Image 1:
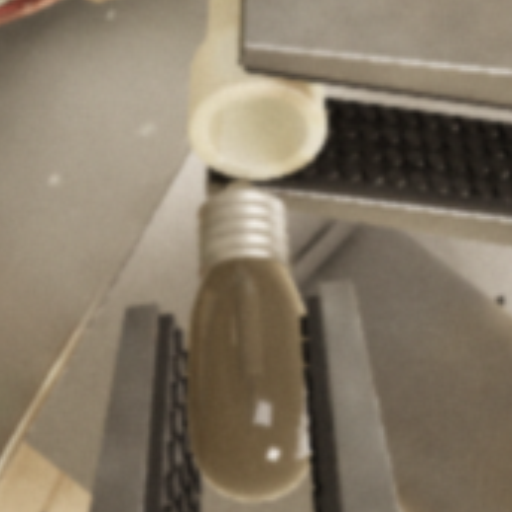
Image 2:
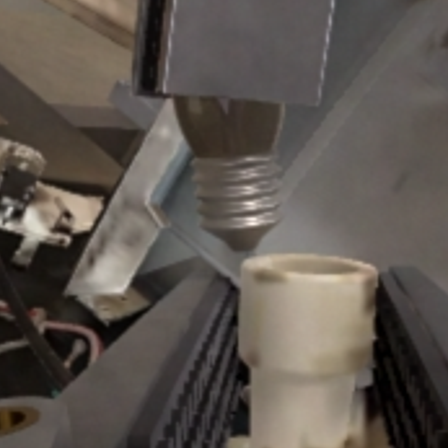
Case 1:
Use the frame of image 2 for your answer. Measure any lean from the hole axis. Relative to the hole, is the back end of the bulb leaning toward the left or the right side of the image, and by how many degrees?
Toward the left side, 8 degrees

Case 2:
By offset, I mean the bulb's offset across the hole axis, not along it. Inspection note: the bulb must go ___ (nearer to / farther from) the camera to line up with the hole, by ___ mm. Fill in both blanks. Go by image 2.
Nearer to, 1 mm

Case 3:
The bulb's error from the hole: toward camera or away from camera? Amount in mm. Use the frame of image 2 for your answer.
Away from camera, 1 mm.

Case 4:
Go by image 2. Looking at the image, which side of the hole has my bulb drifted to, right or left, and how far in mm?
Left, 10 mm

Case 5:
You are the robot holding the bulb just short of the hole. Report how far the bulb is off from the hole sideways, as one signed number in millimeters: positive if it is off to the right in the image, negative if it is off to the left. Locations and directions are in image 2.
-10 mm

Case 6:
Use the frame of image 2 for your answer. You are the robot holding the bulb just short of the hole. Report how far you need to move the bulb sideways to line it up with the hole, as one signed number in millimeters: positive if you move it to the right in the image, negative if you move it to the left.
+10 mm

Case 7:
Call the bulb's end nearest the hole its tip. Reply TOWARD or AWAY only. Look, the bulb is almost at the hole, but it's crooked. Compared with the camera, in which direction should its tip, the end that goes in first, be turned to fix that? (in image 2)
TOWARD

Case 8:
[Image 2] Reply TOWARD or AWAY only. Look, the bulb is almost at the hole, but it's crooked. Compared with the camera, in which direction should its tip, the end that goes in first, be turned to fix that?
TOWARD

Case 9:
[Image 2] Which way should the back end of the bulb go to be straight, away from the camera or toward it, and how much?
Away from the camera, 4 degrees.
